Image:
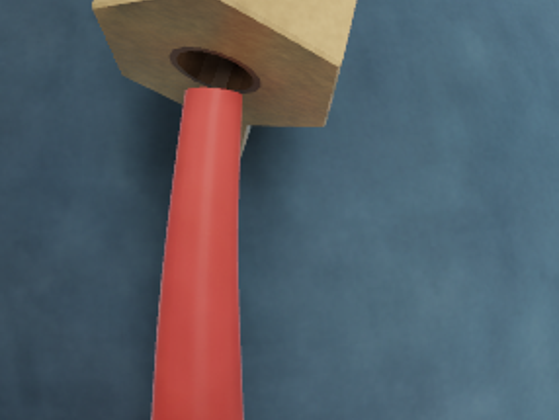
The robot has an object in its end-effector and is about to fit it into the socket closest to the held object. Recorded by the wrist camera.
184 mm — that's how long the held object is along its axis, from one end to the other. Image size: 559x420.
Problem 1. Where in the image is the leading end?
(213, 93)
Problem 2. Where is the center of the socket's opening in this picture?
(214, 71)
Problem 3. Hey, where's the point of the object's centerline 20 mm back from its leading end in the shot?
(202, 237)
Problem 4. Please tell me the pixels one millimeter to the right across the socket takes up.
7.1
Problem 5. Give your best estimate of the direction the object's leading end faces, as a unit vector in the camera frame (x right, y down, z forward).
[0.07, -0.98, 0.17]
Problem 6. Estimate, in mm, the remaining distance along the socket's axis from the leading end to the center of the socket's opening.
3.2 mm
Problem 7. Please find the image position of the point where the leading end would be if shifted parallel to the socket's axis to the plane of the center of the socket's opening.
(220, 73)
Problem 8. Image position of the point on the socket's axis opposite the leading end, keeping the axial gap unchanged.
(207, 90)
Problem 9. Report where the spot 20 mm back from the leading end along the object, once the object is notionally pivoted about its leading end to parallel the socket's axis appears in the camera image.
(165, 228)
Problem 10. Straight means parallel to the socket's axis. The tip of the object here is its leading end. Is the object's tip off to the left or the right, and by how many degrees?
The left, 15°
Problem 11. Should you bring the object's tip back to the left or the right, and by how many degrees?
The right, 15°
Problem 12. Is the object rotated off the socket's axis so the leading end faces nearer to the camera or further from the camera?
nearer
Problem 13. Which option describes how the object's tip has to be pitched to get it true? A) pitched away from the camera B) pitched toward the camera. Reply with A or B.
A
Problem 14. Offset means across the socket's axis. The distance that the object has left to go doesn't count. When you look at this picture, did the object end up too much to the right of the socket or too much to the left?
right
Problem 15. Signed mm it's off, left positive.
-0.9 mm
